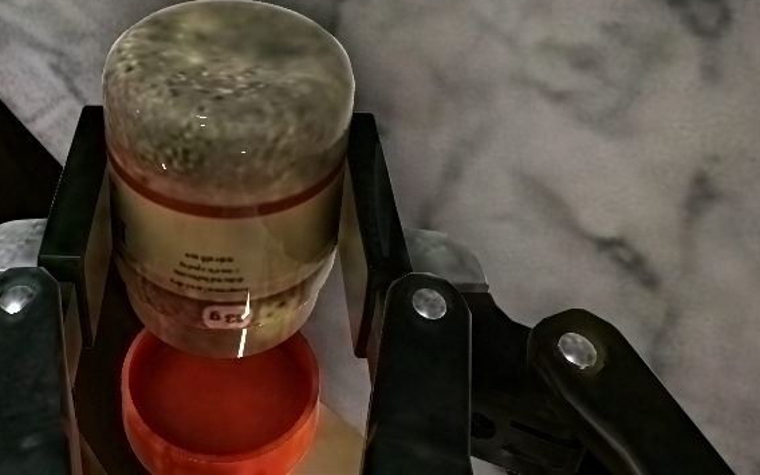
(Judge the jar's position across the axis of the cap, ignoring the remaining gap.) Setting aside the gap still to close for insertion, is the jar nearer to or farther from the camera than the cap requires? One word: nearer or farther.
nearer

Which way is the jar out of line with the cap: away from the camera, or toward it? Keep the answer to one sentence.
It is out of line toward the camera.

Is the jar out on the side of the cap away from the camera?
No

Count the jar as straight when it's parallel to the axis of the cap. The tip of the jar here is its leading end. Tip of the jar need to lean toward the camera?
Yes

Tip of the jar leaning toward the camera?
No

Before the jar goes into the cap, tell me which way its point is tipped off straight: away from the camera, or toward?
Away
